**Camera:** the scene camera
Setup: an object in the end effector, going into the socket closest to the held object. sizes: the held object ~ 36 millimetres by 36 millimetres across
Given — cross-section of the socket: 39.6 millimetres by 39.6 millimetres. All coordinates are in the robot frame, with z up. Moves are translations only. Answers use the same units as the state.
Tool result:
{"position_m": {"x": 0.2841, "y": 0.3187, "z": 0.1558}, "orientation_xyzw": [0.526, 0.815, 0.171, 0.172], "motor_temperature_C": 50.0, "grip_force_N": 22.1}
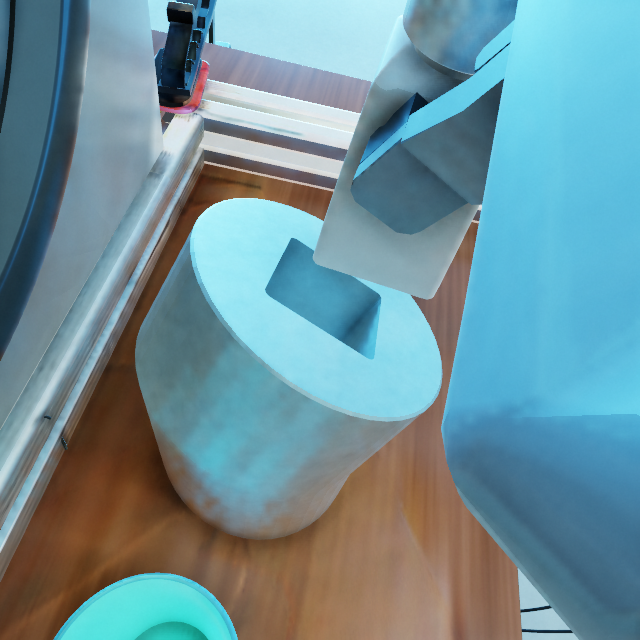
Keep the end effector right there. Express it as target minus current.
{"x": 0.0000, "y": 0.0000, "z": 0.0000}
